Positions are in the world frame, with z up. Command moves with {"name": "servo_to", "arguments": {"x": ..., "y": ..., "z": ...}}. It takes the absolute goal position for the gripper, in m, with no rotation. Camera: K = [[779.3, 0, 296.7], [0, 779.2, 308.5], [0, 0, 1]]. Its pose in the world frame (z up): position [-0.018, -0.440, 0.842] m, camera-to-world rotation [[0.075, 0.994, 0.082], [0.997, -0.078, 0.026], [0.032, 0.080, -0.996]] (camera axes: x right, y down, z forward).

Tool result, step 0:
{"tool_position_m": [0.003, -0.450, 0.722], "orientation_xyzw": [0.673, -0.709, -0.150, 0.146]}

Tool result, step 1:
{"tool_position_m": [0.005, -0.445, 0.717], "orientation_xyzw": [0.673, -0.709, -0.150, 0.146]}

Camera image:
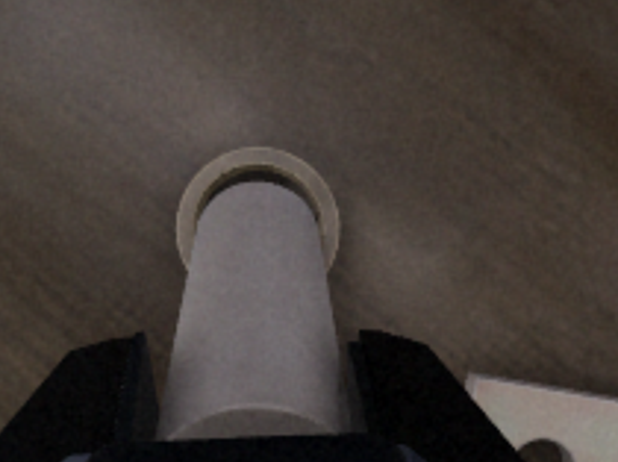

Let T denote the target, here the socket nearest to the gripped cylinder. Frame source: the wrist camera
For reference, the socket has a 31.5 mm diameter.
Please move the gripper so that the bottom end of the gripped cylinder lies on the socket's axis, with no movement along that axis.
{"name": "servo_to", "arguments": {"x": 0.002, "y": -0.445, "z": 0.717}}

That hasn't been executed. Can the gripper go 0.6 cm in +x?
{"name": "servo_to", "arguments": {"x": 0.011, "y": -0.445, "z": 0.717}}

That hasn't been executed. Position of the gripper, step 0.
[0.003, -0.450, 0.722]
